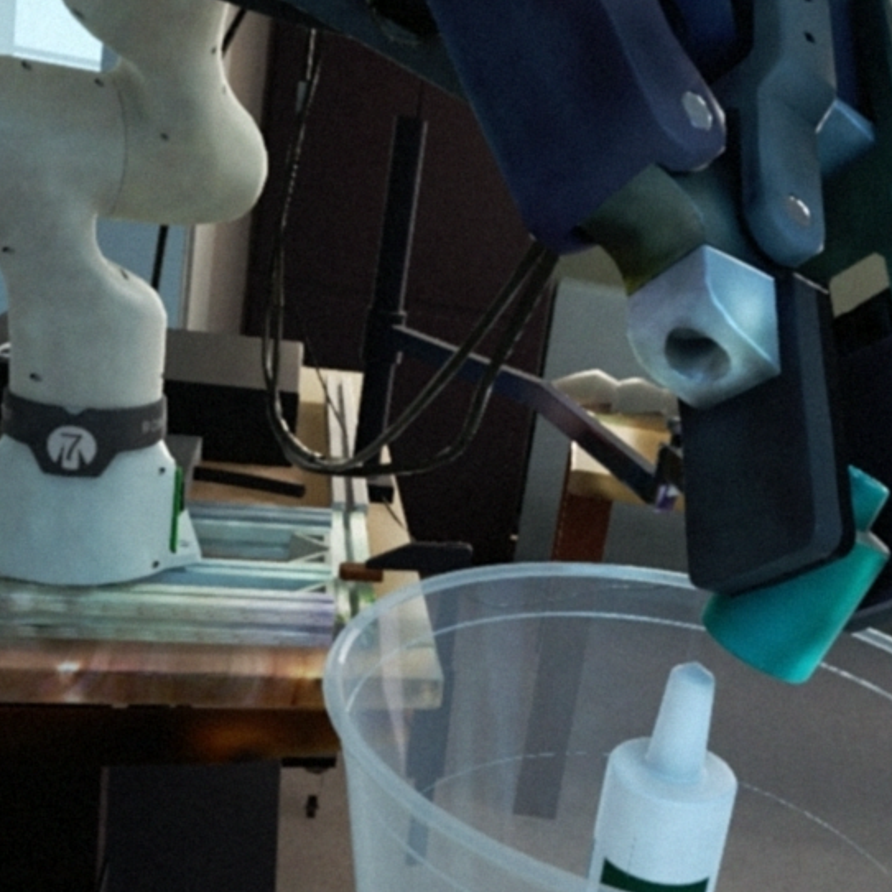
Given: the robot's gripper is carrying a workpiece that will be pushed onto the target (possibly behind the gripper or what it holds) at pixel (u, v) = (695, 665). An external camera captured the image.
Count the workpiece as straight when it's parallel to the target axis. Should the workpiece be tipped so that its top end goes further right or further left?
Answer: left
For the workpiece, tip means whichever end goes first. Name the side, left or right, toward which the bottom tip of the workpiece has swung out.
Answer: left
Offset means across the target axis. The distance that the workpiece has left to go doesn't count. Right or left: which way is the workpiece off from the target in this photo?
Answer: It's off to the right.
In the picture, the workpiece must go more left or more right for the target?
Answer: More left
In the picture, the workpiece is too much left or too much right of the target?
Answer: Too much right
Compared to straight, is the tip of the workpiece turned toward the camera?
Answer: Yes
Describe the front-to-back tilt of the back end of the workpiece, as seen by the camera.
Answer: Leaning away from the camera
